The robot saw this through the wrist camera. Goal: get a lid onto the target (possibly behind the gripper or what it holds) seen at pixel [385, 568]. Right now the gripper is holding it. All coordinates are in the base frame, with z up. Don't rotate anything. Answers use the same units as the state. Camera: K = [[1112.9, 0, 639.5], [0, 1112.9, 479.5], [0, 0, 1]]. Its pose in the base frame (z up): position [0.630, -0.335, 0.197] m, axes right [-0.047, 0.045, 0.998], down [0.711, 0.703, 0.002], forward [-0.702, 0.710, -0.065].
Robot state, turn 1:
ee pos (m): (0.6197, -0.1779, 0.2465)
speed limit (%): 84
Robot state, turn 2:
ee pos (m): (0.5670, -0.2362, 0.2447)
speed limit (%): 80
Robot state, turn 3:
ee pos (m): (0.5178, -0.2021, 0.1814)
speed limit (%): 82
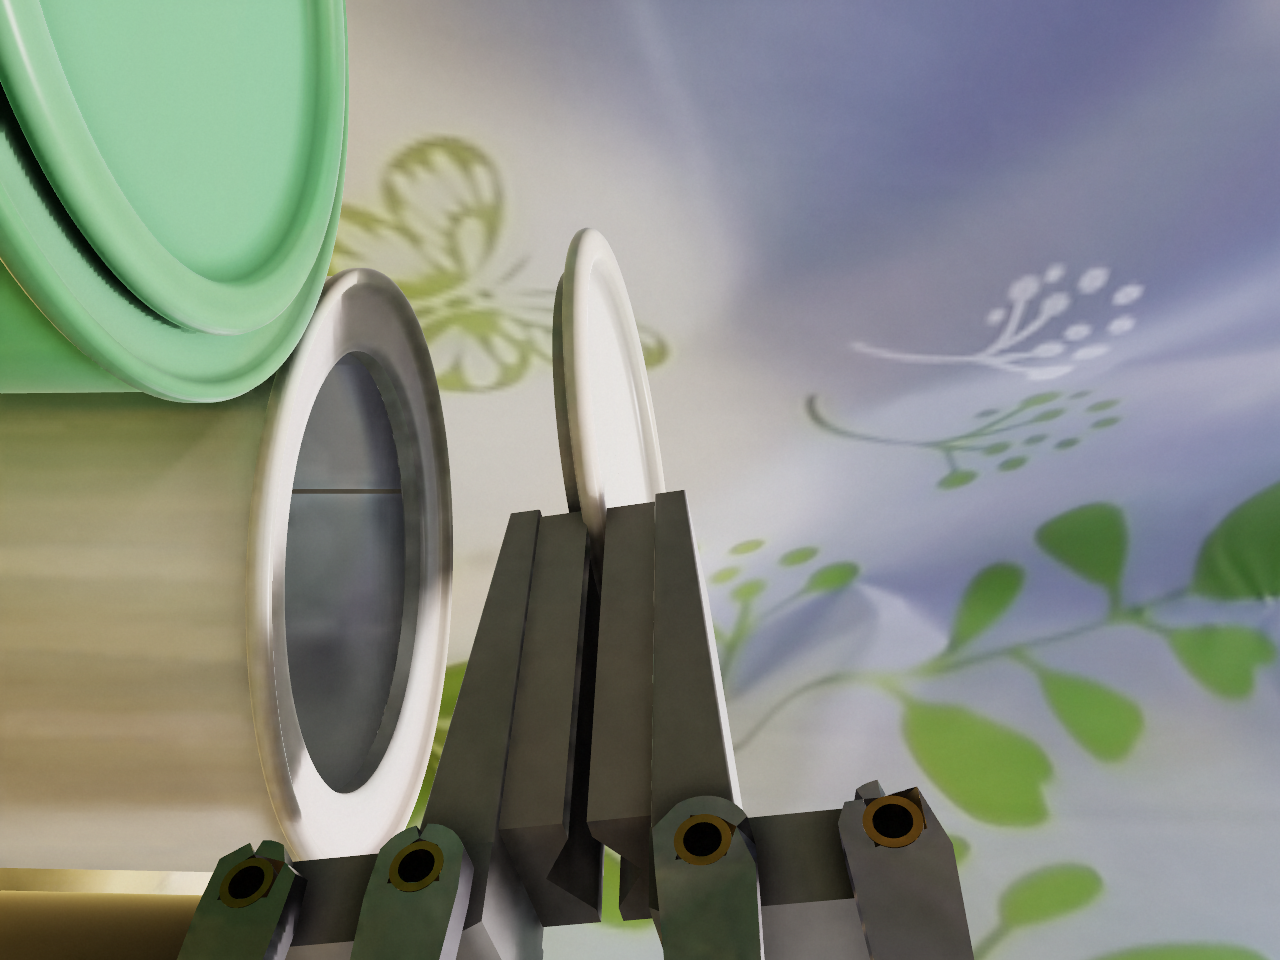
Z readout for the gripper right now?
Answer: 0.1814 m
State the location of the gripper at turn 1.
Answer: (0.6197, -0.1779, 0.2465)
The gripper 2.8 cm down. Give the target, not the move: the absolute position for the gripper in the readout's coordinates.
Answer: (0.5178, -0.2021, 0.1534)
